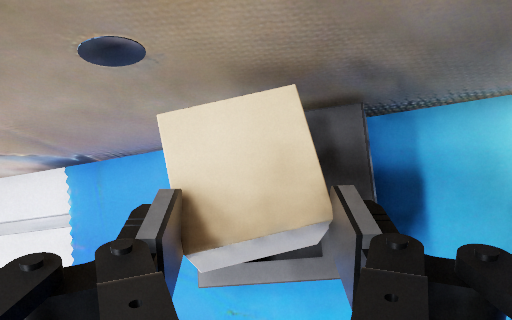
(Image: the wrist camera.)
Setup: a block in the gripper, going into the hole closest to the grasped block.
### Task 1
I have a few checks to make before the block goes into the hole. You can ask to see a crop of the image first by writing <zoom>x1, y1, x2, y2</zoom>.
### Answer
<zoom>110, 40, 390, 320</zoom>
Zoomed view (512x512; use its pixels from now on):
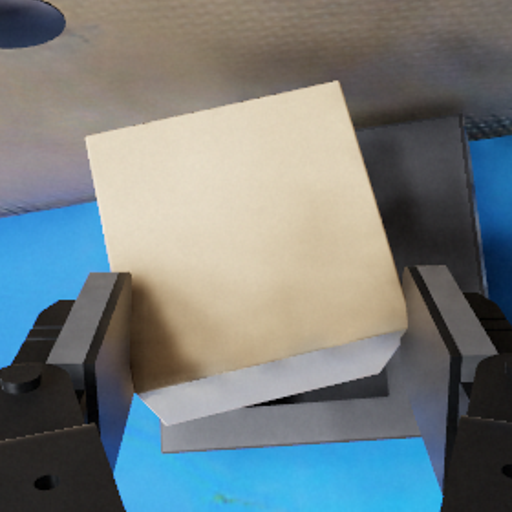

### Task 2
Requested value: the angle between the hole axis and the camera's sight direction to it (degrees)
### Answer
15

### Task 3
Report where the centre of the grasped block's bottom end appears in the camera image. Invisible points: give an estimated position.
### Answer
[248, 295]

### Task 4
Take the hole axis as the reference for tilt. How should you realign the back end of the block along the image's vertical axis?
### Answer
Tilt it down

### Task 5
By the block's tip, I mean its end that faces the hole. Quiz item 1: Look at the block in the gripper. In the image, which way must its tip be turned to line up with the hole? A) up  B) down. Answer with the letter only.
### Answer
A

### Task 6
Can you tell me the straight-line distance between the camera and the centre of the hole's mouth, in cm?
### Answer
23.9 cm

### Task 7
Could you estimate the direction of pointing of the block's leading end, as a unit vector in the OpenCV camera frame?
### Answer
[0.00, 0.33, 0.95]

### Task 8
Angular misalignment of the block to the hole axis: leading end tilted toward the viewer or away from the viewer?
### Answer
away

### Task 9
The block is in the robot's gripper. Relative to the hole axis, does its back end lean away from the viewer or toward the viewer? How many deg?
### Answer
12° toward

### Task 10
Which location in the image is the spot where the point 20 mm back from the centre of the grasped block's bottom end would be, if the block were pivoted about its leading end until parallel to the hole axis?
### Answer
[220, 285]

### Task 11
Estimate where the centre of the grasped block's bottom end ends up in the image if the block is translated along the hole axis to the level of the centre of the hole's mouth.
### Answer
[286, 307]

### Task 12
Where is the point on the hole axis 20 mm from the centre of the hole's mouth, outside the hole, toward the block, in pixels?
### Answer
[265, 301]

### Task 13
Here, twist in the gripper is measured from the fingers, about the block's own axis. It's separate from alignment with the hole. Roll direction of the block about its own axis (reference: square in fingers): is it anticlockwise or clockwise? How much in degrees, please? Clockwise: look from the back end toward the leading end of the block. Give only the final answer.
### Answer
13° anticlockwise

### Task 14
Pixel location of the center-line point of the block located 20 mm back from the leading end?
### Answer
[246, 271]

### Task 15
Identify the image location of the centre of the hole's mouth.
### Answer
[285, 307]

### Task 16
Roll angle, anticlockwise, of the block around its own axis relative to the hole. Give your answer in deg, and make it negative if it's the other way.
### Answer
10
